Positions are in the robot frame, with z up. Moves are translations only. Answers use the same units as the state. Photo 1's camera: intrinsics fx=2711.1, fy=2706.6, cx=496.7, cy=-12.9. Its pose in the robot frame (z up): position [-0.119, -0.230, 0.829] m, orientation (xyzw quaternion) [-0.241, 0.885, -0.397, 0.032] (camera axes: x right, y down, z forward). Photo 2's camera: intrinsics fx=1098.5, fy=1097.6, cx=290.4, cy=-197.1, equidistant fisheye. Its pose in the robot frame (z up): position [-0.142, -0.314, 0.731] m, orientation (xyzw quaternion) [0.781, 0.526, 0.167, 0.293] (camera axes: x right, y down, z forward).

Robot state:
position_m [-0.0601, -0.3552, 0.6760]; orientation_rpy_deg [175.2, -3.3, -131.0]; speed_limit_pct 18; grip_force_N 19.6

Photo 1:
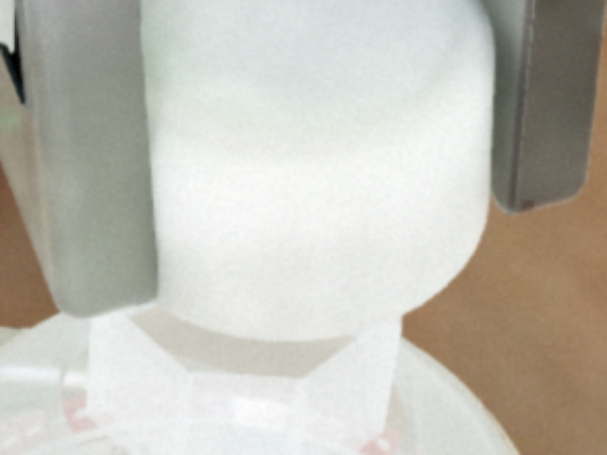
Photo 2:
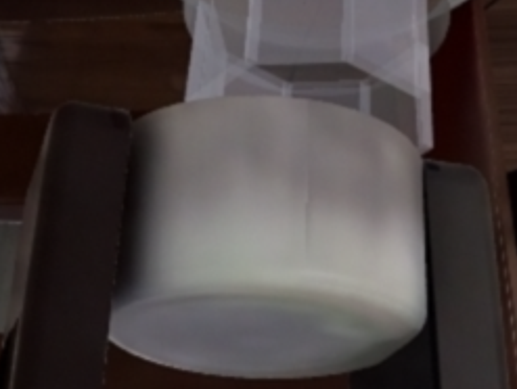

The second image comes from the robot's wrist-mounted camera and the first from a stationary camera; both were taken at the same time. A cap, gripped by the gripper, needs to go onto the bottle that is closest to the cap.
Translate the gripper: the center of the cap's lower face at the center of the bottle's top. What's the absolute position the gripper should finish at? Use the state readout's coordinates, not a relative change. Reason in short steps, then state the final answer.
Now at [-0.0601, -0.3552, 0.6760]
Move by [0.0004, 0.0045, -0.0046]
x: -0.0601 + 0.0004 = -0.0597
y: -0.3552 + 0.0045 = -0.3507
z: 0.6760 - 0.0046 = 0.6714
So: [-0.0597, -0.3507, 0.6714]
